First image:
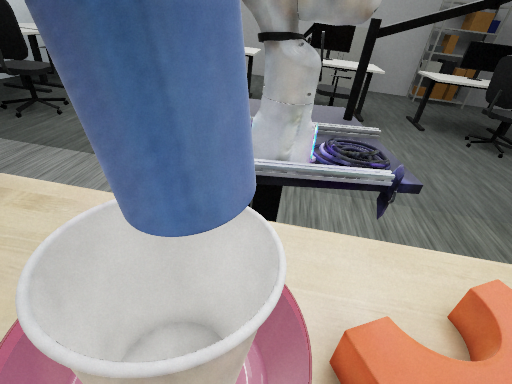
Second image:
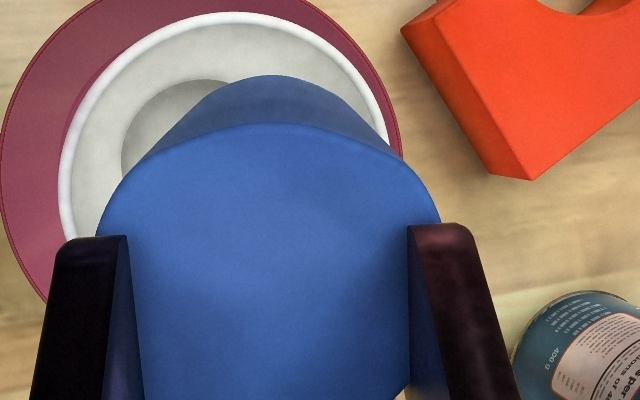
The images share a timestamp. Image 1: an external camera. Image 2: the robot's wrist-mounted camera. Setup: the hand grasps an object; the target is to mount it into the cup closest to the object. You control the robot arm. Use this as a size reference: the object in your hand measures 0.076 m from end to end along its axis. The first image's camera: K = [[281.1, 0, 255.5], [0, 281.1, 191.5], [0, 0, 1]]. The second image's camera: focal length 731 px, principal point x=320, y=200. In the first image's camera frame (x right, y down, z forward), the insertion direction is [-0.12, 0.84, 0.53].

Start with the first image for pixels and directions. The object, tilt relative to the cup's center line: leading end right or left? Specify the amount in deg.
11° right
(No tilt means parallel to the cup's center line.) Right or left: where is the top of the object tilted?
left
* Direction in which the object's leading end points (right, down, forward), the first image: [0.05, 0.80, 0.60]
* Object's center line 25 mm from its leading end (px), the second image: x=276, y=191
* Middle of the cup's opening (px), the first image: x=168, y=249
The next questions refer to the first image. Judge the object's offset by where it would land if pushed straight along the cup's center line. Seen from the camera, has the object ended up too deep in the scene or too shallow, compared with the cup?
Too deep
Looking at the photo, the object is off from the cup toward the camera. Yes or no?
No
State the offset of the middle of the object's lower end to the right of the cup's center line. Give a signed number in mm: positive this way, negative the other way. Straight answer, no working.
8
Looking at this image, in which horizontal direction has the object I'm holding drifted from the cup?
To the right.
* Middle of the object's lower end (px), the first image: x=191, y=191
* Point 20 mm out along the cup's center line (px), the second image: x=244, y=189
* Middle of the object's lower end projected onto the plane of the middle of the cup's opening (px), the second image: x=257, y=159
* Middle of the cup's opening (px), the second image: x=233, y=181
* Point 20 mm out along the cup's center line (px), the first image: x=165, y=200
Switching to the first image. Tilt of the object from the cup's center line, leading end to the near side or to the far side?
Far side
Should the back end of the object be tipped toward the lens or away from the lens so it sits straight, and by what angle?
Away from the lens, 2°
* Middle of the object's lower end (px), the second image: x=273, y=165
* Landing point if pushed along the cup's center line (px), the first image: x=191, y=244
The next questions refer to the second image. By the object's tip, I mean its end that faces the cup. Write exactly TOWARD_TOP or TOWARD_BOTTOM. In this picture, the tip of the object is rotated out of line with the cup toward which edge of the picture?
TOWARD_TOP
